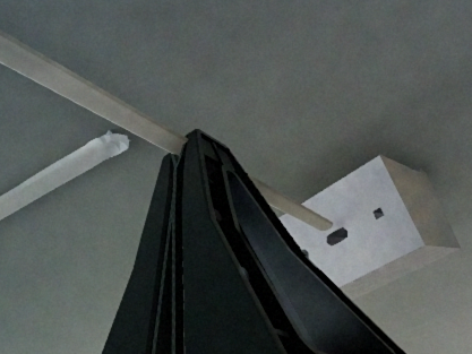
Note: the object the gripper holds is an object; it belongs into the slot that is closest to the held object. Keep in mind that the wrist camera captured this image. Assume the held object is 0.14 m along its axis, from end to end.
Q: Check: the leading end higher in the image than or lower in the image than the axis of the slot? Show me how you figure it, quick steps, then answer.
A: Leading end at (328, 227), slot at (336, 236)
Gap along the axis ≈ 3.8 mm
Pushed straight in, it lands at (333, 228)
Its miss has a component of 7.8 px toward the top of the picture
Scale that way ≈ 2.77 px/mm
Offset = 7.8 / 2.77 = 2.8 mm
Final answer: Higher

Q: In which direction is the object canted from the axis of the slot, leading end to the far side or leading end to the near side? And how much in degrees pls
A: Near side, 1 degree
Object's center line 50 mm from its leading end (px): (248, 183)
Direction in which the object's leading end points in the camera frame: [0.56, 0.24, 0.79]
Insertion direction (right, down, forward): [0.57, 0.04, 0.82]
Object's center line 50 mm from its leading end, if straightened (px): (246, 218)
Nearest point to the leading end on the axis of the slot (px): (332, 236)
